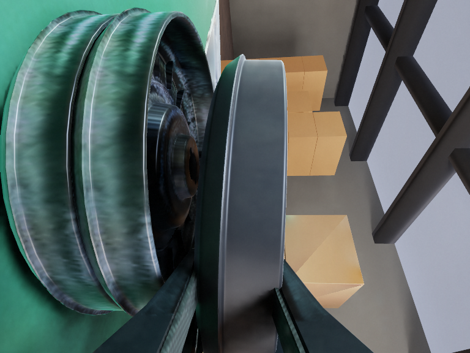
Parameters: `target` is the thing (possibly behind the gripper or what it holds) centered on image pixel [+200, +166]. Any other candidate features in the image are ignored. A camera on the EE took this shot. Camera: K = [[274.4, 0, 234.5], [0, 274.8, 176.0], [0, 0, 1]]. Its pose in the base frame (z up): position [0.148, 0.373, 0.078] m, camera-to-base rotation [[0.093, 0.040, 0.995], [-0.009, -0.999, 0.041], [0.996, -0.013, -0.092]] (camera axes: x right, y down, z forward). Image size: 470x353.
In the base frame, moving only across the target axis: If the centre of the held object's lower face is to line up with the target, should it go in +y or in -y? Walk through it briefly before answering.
Move down in the image ≈ -20.3 mm, along [0.01, -1.00, 0.00]
Move away from the camera ≈ -0.3 mm, along [1.00, 0.01, 0.00]
y: -20.3 × -1.0 + -0.3 × 0.01 = 20.3 mm
Answer: +y
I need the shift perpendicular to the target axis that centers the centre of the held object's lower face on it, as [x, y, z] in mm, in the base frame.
[-0.4, 20.3, 0.0]
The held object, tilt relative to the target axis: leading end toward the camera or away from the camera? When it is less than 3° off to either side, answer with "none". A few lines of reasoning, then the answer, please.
If it were straight, the held object would be seen about 82° from end-on
It's seen about 83° from end-on
Its back end leans 83 - 82 = 1° away from the camera, so its leading end points toward the camera
Answer: none
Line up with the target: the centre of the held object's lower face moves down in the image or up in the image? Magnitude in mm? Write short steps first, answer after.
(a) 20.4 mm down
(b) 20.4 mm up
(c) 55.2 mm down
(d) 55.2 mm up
Leading end at [222, 206], target at [200, 166]
Gap along the axis ≈ 11.2 mm
Pushed straight on, it lands at [200, 206]
Its miss has a component of 39.9 px down in the image
Scale that way ≈ 1.96 px/mm
Offset = 39.9 / 1.96 = 20.4 mm
Answer: b
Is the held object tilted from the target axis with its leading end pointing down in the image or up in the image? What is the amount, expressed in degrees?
up, 3°
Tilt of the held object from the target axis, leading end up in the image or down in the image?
up
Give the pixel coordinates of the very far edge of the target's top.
[220, 172]
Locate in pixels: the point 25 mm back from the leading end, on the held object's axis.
[272, 208]
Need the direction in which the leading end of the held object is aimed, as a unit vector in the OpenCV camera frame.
[-0.99, -0.05, 0.09]
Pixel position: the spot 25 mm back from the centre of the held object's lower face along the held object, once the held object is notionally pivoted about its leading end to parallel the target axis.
[272, 205]
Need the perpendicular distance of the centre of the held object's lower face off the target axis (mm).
20.3 mm
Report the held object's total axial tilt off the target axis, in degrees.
3°
